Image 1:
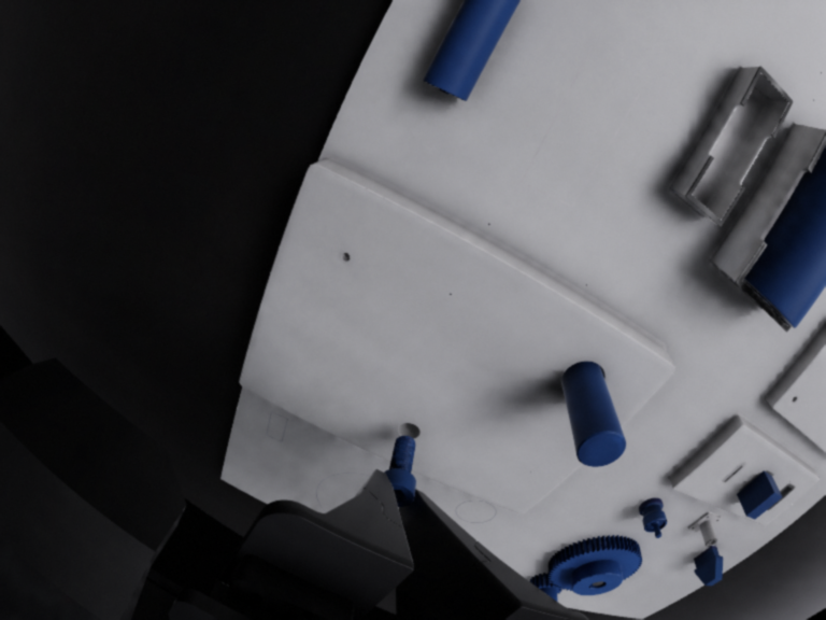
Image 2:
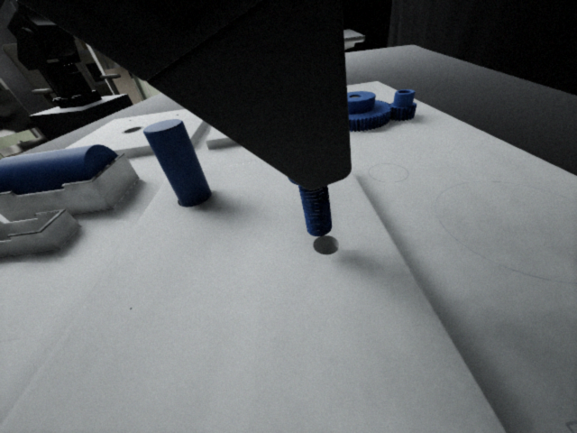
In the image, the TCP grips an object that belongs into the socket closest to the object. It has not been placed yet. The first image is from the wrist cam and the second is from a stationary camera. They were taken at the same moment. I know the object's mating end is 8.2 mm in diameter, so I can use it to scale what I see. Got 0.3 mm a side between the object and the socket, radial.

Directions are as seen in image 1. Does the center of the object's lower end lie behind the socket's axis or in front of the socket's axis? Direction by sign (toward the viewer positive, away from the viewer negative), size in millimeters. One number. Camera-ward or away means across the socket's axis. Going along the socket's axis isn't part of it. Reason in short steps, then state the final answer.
Image 1: leading end at [405, 442], socket at [408, 431]
Image 2: leading end at [319, 228], socket at [326, 244]
Let g be the gap along the axis, d the offset away from image 1's camera, and s the offset to the right in image 1
s ≈ -0.2 mm
In image 1 it looks 4.9 mm out along the axis: 0.71 g + 0.7 d = 4.9
In image 2 it looks -2.1 mm across the axis (right is positive): 0.89 d - 0.46 s = -2.1
Solving: g = 9.3 mm, d = -2.5 mm
=> 2.5
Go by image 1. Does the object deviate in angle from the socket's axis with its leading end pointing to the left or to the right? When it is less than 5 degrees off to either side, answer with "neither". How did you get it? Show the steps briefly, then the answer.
Leading end at [405, 442]
20 mm back along its center line: [398, 479]
If it were straight, that would be at [396, 481]
The difference has a component of 2.1 px to the right
At about 2.79 px/mm, that's 2.1 / 2.79 = 0.8 mm
Its rear end leans asin(0.8 / 20) = 2° that way, so its leading end points to the left
=> neither
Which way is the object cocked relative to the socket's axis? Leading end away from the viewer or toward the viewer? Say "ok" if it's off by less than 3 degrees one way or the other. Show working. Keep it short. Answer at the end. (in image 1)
Leading end at [405, 442]
20 mm back along its center line: [398, 479]
If it were straight, that would be at [396, 481]
The difference has a component of 2.2 px toward the viewer
At about 1.66 px/mm, that's 2.2 / 1.66 = 1.3 mm
Its rear end leans asin(1.3 / 20) = 4° that way, so its leading end points away from the viewer
=> Away
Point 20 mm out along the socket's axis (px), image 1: [400, 466]
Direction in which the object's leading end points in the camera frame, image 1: [0.11, -0.41, 0.90]
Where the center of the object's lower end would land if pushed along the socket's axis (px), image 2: [320, 247]
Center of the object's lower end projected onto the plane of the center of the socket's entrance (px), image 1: [409, 427]
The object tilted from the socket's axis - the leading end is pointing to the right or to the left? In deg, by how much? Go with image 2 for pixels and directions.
4 degrees right
